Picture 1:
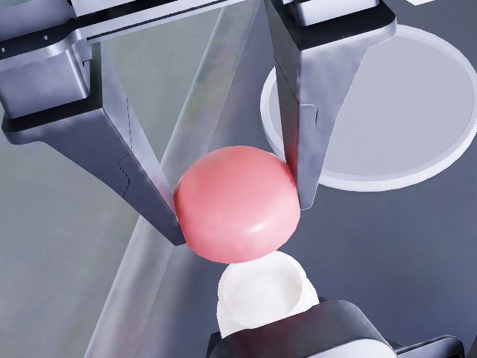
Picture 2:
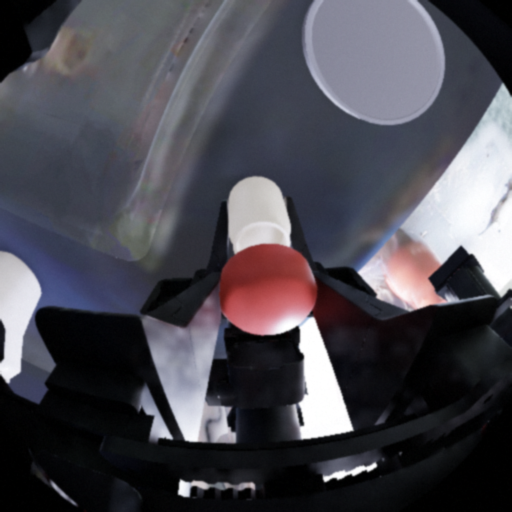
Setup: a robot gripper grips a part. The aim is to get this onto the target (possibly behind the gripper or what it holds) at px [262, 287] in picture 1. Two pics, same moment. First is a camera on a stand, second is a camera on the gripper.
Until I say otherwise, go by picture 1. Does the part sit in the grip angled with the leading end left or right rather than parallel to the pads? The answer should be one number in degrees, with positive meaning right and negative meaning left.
-1

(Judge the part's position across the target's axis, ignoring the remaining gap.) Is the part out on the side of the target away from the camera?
Yes

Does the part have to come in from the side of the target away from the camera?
Yes

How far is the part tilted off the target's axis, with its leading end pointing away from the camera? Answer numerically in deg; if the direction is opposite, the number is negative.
-5

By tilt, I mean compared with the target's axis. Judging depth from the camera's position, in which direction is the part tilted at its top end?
Away from the camera's position
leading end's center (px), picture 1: (239, 215)
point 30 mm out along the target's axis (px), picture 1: (251, 242)
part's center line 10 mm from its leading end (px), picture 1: (234, 195)
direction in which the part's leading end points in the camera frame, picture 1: [0.18, 0.69, 0.71]
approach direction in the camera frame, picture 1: [0.15, 0.62, 0.77]
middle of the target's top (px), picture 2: (261, 246)
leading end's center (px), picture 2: (266, 282)
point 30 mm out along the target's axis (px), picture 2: (266, 283)
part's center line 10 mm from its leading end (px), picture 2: (268, 297)
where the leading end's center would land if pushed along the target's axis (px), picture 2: (260, 235)
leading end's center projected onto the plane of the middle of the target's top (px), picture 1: (254, 271)
